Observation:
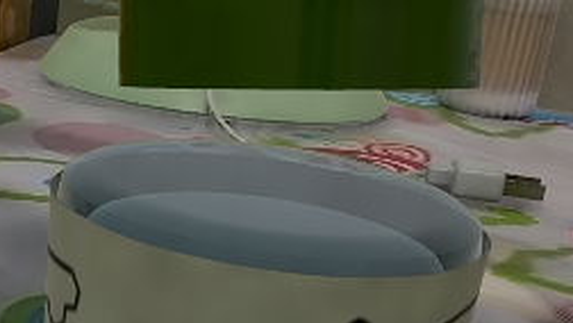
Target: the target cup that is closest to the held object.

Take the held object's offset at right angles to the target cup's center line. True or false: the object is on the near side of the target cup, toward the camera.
True
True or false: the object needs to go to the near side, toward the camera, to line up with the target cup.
False
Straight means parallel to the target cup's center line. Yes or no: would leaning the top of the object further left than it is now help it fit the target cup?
no
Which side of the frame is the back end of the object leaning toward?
Left
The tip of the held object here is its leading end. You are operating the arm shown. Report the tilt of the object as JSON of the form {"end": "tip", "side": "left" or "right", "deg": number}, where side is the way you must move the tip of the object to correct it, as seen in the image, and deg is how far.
{"end": "tip", "side": "left", "deg": 7}
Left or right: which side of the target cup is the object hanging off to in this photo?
right
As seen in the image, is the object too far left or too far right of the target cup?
Too far right
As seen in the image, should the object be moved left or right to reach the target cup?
Left
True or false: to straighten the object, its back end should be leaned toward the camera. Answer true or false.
true
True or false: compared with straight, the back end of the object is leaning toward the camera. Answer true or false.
false
